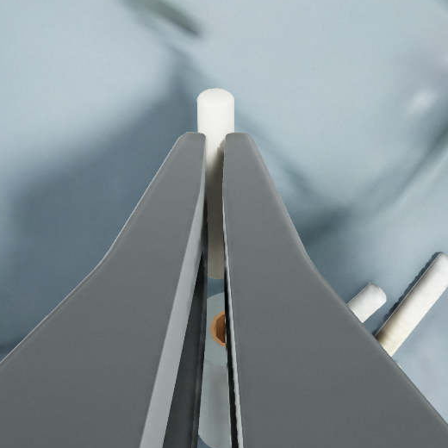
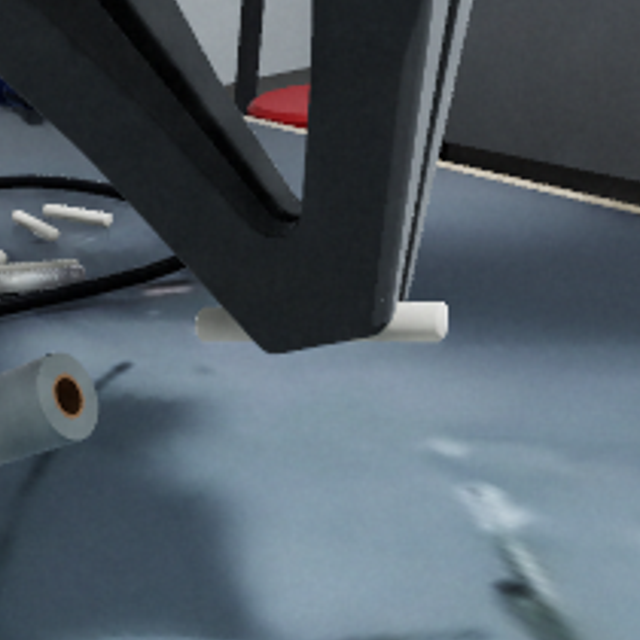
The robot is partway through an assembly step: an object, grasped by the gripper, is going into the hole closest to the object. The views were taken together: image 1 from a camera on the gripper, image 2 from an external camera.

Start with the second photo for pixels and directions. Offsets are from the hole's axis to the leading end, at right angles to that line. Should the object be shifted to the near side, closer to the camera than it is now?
Yes
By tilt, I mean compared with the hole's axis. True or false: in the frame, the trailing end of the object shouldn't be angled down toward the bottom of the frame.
True
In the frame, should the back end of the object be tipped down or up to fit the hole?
up
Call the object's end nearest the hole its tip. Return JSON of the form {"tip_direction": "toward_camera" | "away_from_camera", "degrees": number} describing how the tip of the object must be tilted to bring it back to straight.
{"tip_direction": "away_from_camera", "degrees": 5}
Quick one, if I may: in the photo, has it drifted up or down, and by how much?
Up, 3.1 mm
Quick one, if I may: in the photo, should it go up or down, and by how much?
Down, 3.1 mm
